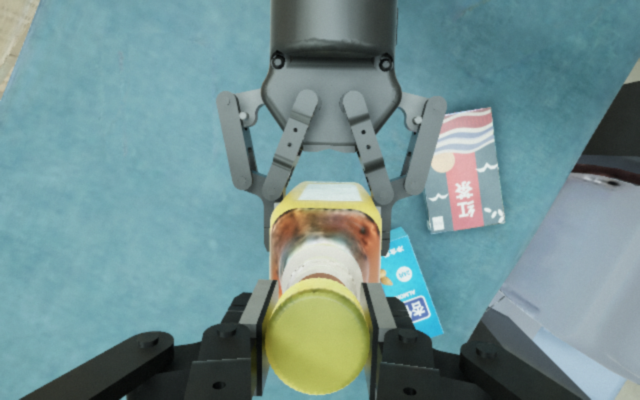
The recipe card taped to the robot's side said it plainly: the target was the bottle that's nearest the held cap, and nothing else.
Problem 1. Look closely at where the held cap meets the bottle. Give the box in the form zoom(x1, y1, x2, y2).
zoom(230, 220, 410, 400)
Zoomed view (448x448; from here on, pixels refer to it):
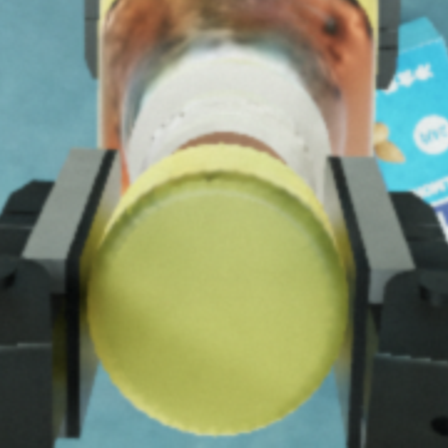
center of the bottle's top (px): (225, 203)
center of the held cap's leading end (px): (219, 257)
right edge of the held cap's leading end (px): (334, 271)
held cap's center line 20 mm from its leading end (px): (217, 304)
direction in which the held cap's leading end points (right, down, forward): [0.01, 0.01, 1.00]
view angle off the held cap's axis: 15°
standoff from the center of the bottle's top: 14 mm
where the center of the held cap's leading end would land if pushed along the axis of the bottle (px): (224, 219)
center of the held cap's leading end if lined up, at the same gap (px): (221, 239)

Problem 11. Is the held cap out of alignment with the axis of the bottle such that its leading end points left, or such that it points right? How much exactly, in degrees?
left, 1°

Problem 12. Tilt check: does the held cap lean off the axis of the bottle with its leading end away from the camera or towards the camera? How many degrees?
away, 8°

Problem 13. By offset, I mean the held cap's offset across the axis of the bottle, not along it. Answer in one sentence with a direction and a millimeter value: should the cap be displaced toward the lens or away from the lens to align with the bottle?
It should be displaced 3 mm toward the lens.

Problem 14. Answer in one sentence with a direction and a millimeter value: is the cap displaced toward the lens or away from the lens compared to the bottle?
It is displaced 3 mm away from the lens.
